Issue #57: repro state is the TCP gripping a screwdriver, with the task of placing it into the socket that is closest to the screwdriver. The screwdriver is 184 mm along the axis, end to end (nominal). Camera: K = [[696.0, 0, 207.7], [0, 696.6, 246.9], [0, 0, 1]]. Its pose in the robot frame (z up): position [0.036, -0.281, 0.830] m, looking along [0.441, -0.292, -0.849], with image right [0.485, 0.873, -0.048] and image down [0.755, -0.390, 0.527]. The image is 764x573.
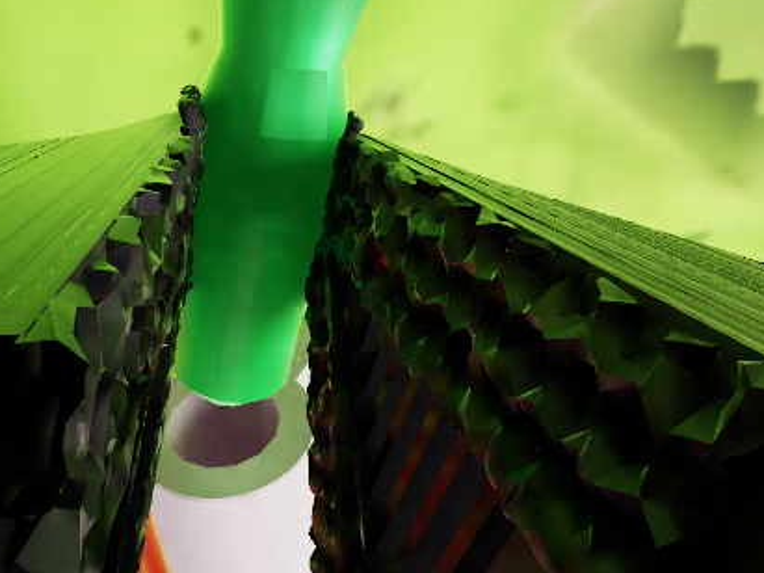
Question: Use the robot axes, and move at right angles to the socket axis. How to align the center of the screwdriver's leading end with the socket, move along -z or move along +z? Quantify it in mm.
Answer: -z, 6.6 mm

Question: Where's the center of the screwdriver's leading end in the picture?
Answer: (225, 379)

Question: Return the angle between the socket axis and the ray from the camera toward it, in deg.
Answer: 45°

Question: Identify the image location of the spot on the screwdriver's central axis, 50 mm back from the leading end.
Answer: (280, 56)

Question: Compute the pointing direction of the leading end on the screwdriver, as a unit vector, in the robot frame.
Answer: [0.81, -0.58, -0.01]

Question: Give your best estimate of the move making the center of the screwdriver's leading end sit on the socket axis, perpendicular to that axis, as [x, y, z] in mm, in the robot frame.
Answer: [-1.0, -2.8, -6.6]

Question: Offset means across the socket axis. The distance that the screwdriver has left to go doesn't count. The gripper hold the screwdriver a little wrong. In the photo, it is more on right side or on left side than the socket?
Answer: Right side

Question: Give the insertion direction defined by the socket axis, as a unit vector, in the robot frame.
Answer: [0.94, -0.34, 0.00]

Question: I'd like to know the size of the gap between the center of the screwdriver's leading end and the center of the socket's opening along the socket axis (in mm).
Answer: 15.5 mm

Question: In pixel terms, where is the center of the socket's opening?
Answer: (222, 422)

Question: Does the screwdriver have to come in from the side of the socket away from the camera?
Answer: No

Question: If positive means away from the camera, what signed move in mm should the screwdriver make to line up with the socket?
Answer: +7.0 mm

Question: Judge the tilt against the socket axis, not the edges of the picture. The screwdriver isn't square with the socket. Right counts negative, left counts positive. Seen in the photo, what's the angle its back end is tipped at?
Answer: -15°

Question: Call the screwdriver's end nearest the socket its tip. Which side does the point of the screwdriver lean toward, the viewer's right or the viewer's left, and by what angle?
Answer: The viewer's left, 15°

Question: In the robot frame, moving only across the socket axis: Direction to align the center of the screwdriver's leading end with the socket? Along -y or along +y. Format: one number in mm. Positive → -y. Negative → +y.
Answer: +2.8

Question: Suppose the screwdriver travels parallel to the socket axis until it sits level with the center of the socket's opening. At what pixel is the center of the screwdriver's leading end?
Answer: (239, 450)

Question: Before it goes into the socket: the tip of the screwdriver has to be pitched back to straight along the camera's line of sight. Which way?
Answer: Toward the lens

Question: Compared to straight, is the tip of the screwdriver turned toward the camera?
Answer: No

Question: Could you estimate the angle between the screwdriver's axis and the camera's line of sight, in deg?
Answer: 47°

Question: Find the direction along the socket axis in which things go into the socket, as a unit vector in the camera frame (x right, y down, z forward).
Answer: [0.16, 0.84, 0.51]

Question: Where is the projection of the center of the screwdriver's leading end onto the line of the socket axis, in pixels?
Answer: (208, 352)
